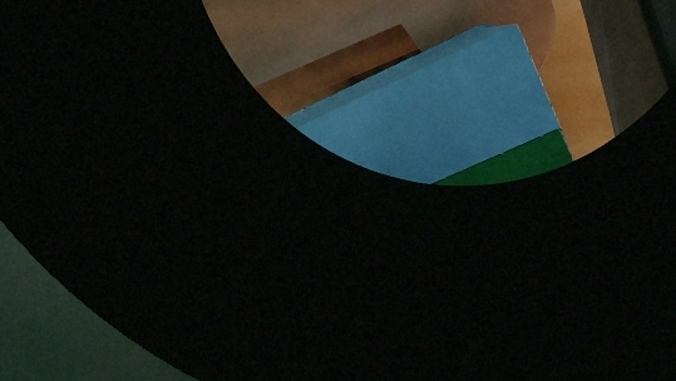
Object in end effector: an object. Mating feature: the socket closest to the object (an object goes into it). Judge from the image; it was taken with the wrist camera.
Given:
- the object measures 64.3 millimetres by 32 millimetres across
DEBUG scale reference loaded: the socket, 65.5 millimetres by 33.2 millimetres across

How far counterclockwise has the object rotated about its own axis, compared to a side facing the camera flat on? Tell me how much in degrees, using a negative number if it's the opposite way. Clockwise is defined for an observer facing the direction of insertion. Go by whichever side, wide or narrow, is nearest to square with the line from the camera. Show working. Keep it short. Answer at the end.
Across its leading end, its midline runs from (217, 195) to (515, 57)
Square to the camera, that would run from (199, 179) to (519, 80)
So it's rolled about 14° counterclockwise
Answer: 14
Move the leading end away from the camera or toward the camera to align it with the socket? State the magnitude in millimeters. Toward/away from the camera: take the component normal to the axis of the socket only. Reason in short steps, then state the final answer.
Leading end at (359, 129), socket at (264, 130)
Gap along the axis ≈ 6.8 mm
Pushed straight in, it lands at (349, 96)
Its miss has a component of 10.9 px toward the camera
Scale that way ≈ 2.3 px/mm
Offset = 10.9 / 2.3 = 4.7 mm
Answer: away, 4.7 mm
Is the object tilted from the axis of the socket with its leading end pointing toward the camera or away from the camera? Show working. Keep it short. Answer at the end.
If it were straight, the object would be seen about 68° from end-on
It's seen about 58° from end-on
Its back end leans 68 - 58 = 10° toward the camera, so its leading end points away from the camera
Answer: away
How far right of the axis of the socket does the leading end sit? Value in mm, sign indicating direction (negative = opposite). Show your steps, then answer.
Leading end at (359, 129), socket at (264, 130)
Gap along the axis ≈ 6.8 mm
Pushed straight in, it lands at (349, 96)
Its miss has a component of 91.0 px right
Scale that way ≈ 5.49 px/mm
Offset = 91.0 / 5.49 = 16.6 mm
Answer: 16.6
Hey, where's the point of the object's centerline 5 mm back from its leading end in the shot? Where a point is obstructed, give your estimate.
(366, 153)
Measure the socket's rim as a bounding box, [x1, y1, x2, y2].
[58, 23, 450, 208]
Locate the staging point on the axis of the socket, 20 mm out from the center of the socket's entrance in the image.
(291, 230)
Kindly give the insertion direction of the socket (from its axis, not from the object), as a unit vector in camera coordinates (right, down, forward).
[-0.28, -0.94, 0.21]
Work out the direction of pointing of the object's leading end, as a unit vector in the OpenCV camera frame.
[-0.27, -0.89, 0.38]
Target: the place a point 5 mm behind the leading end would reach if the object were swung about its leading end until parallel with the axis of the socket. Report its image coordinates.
(367, 155)
